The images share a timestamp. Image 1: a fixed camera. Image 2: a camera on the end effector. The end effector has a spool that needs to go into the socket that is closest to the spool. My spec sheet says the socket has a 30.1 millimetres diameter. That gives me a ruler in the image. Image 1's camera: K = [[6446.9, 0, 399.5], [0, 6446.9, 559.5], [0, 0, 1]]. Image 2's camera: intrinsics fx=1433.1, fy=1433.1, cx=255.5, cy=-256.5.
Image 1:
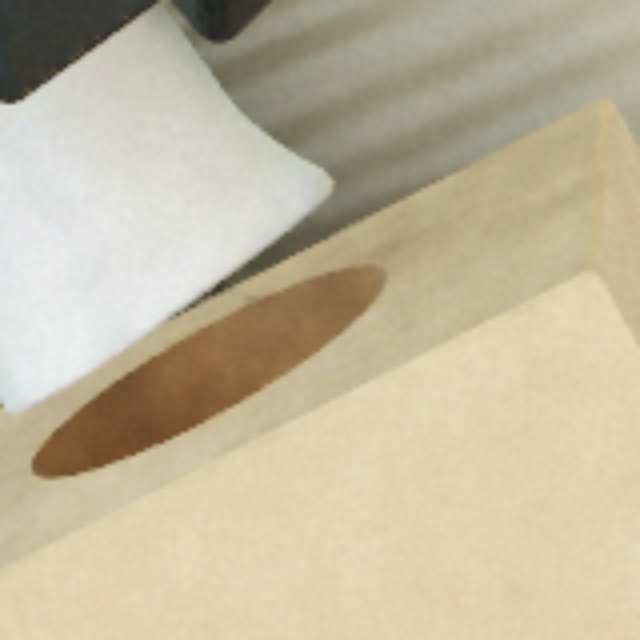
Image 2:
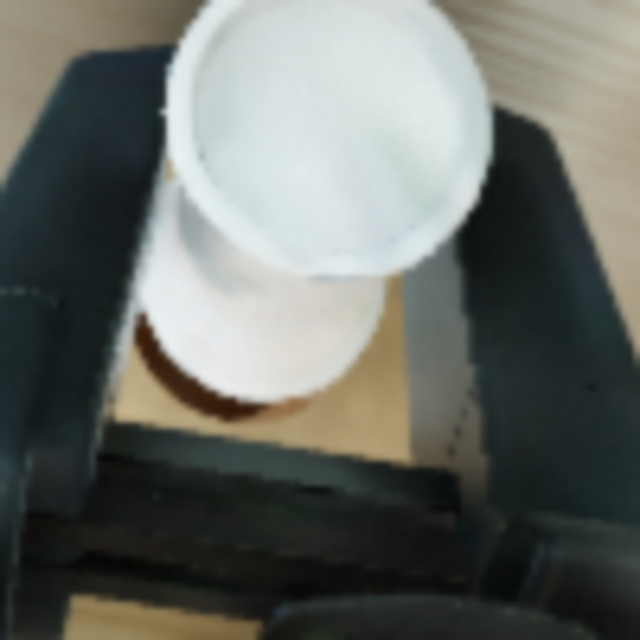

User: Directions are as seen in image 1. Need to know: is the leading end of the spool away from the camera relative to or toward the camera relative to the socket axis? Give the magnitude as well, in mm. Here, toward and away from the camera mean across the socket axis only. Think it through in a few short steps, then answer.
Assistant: Leading end at (174, 302), socket at (208, 370)
Gap along the axis ≈ 5.4 mm
Pushed straight in, it lands at (209, 364)
Its miss has a component of 5.5 px away from the camera
Scale that way ≈ 2.76 px/mm
Offset = 5.5 / 2.76 = 2.0 mm
So: away, 2.0 mm
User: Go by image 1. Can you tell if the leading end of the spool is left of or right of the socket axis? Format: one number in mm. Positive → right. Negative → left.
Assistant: +0.3
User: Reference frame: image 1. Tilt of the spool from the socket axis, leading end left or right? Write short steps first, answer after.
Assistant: Leading end at (174, 302)
10 mm back along its center line: (95, 191)
If it were straight, that would be at (108, 185)
The difference has a component of 13.9 px left
At about 13.58 px/mm, that's 13.9 / 13.58 = 1.0 mm
Its back end leans asin(1.0 / 10) = 6° that way, so its leading end points right
So: right
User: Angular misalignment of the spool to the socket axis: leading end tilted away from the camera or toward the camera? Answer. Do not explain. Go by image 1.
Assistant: toward
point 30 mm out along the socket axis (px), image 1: (9, 19)
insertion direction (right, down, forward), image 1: [0.48, 0.85, 0.24]
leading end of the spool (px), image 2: (262, 267)
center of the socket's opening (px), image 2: (247, 287)
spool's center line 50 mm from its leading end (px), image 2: (327, 116)
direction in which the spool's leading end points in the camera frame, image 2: [-0.11, 0.57, 0.81]
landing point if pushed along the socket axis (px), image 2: (255, 271)
